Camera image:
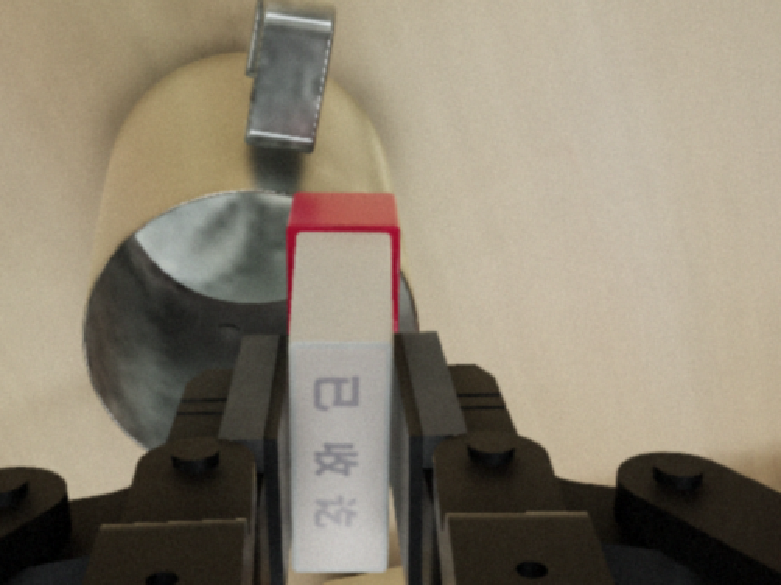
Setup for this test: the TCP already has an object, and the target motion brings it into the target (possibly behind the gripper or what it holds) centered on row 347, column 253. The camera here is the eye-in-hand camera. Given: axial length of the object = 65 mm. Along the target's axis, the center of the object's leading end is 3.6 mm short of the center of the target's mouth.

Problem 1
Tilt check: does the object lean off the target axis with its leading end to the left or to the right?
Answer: Right

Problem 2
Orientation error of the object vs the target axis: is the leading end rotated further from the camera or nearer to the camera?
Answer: Further

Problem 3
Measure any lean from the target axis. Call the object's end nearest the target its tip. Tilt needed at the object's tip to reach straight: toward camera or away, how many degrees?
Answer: Toward, 8°
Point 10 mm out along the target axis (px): (253, 375)

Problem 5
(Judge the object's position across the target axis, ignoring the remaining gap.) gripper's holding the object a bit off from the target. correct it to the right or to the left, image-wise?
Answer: to the left

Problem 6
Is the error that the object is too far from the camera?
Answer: No

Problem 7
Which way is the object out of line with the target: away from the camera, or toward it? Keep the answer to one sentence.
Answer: It is out of line toward the camera.

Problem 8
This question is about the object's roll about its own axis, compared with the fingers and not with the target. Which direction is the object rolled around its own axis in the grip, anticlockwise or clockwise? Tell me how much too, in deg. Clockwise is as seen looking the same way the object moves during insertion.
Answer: Clockwise, 1 deg
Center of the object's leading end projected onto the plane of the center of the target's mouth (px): (342, 287)
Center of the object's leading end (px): (344, 296)
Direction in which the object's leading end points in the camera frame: [-0.03, -0.37, 0.93]
